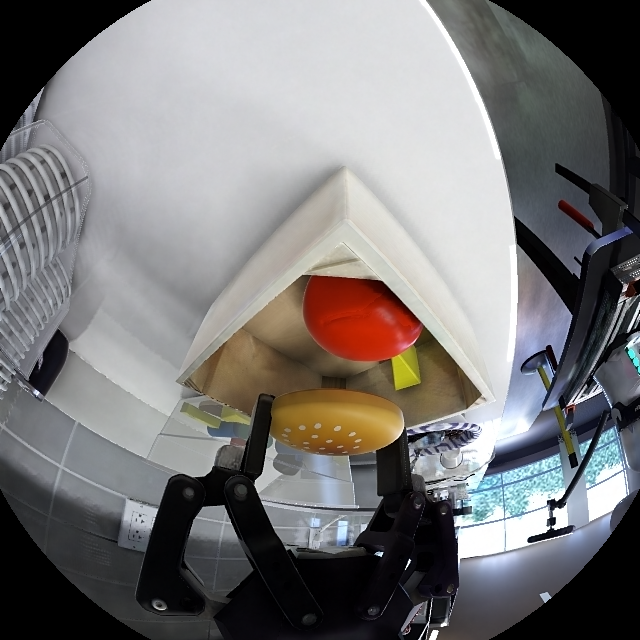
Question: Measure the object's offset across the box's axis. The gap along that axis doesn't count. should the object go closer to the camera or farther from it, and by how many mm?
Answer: closer to the camera, 5.1 mm
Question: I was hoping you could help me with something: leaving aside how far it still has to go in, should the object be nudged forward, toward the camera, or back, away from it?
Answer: forward
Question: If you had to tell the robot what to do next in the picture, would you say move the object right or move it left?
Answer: I'd say move it left.
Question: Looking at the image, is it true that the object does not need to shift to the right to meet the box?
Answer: Yes
